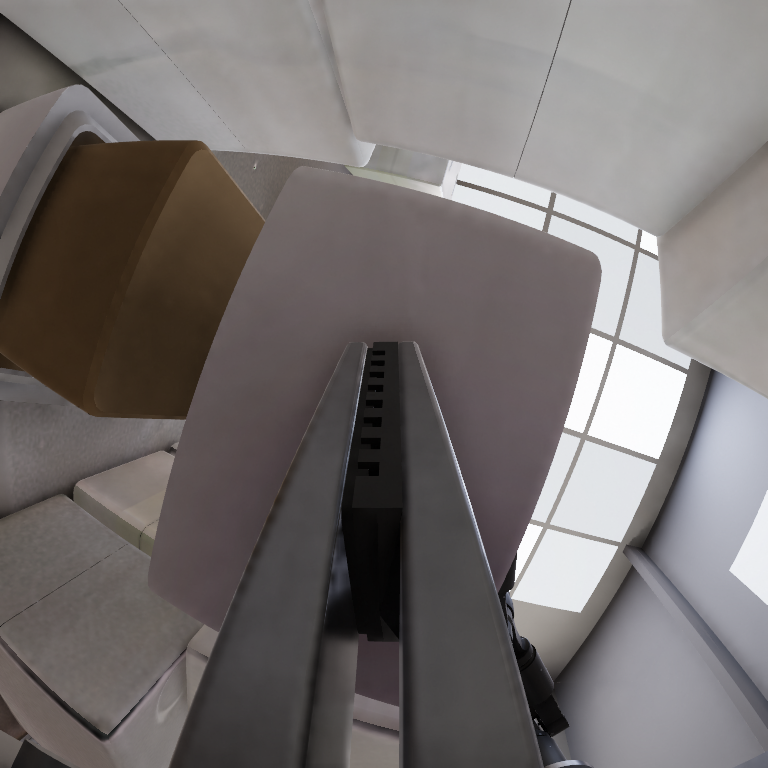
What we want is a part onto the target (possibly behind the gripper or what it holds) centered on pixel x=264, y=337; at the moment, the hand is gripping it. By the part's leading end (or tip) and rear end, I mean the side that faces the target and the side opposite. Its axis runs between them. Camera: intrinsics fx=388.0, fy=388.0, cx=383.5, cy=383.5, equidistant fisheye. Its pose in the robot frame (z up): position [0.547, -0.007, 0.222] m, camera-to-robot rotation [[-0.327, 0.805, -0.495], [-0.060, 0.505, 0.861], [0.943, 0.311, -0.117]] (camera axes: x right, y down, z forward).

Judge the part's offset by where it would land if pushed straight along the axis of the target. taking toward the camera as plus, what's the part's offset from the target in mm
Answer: -20 mm

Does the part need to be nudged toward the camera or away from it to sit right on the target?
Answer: Toward it

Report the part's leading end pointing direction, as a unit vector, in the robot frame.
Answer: [-0.03, -0.01, -1.00]

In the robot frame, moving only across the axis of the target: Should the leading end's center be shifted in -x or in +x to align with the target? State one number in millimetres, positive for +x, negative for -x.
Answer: -10

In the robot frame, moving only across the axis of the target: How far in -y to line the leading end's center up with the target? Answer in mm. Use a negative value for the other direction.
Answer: +28

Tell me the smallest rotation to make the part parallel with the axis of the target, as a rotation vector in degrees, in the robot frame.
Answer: [0, -1, 0]

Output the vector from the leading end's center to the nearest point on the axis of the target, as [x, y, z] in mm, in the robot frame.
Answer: [-9.8, -28.0, 0.0]

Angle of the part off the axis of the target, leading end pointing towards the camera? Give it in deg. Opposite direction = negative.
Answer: 0

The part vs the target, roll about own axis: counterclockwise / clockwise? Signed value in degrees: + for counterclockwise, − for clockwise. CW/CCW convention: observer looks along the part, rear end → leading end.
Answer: 0

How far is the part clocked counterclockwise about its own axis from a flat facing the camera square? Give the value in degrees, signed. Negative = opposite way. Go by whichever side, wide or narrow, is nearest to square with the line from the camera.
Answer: +3

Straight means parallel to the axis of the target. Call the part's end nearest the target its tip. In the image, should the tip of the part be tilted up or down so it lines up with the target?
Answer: down

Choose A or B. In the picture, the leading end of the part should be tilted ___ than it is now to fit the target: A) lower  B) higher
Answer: A
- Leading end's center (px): [322, 405]
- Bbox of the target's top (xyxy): [84, 134, 336, 421]
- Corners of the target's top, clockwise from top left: [201, 134], [336, 310], [297, 421], [84, 416]
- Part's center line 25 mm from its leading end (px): [370, 423]
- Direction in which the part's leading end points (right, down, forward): [-0.93, -0.34, 0.12]
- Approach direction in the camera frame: [-0.94, -0.31, 0.12]
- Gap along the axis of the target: 32 mm
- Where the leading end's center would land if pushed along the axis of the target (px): [266, 384]
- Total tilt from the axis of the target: 2 degrees
